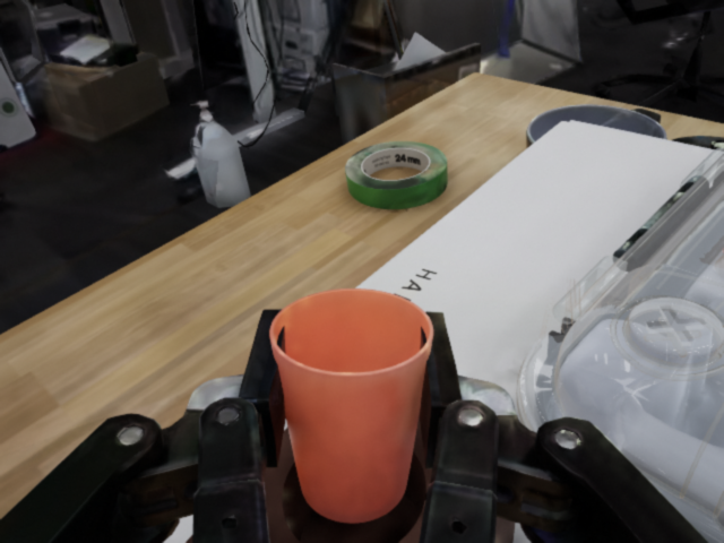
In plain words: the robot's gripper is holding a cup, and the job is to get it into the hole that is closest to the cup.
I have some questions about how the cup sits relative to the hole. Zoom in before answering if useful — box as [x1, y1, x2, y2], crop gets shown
[220, 233, 530, 543]
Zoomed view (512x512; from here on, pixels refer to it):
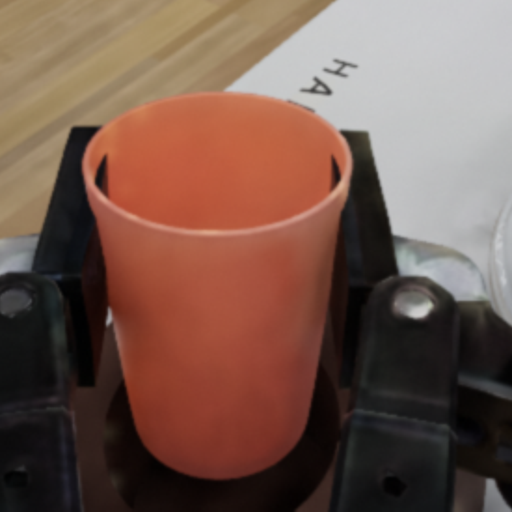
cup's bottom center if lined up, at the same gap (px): x=218, y=409

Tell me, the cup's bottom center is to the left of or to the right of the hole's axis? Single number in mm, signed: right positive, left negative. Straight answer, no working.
0.4
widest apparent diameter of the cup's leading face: 173 px
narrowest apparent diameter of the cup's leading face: 132 px

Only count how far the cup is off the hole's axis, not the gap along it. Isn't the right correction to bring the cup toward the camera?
No

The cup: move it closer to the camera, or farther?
Farther
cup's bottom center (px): x=221, y=413
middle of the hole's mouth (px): x=221, y=421
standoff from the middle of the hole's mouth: 3.5 mm
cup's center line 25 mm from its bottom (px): x=220, y=297
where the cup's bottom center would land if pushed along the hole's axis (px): x=223, y=424

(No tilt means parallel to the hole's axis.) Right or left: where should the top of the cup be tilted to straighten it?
left

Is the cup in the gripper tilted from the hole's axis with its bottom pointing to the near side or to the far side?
near side
